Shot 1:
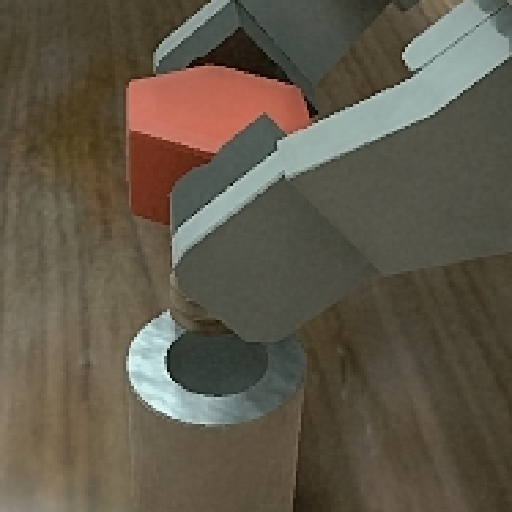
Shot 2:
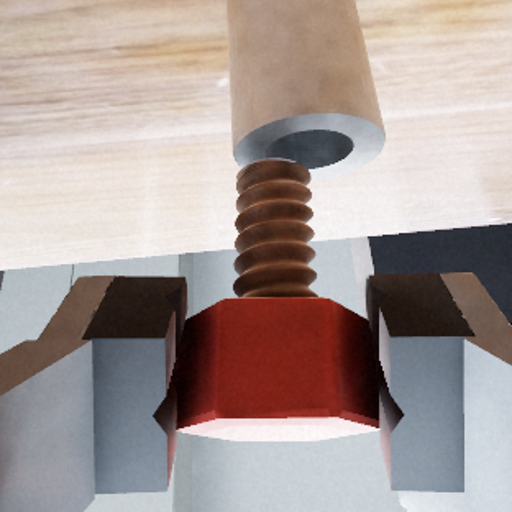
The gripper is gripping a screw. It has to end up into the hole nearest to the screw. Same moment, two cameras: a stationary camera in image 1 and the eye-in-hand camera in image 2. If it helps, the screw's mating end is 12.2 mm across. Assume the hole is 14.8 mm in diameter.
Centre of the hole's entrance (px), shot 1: [217, 359]
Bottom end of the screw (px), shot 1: [212, 314]
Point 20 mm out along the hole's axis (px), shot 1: [219, 251]
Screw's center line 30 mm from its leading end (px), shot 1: [219, 134]
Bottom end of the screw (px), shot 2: [273, 171]
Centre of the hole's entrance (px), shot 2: [309, 150]
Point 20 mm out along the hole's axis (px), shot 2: [326, 279]
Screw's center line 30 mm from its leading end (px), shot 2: [276, 391]
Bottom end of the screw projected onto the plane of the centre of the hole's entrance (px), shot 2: [272, 154]
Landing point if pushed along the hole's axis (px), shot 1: [211, 329]
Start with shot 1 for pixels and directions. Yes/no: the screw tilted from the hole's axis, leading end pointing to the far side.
No
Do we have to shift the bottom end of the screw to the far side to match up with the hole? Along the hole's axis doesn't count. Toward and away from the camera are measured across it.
No
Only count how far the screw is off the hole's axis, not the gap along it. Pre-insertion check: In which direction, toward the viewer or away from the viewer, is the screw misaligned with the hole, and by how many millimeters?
Away from the viewer, 6 mm
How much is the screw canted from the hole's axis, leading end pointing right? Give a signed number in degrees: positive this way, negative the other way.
-1
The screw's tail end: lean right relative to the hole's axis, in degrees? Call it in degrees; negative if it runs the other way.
1
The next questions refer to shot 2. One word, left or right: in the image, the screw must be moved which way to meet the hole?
right
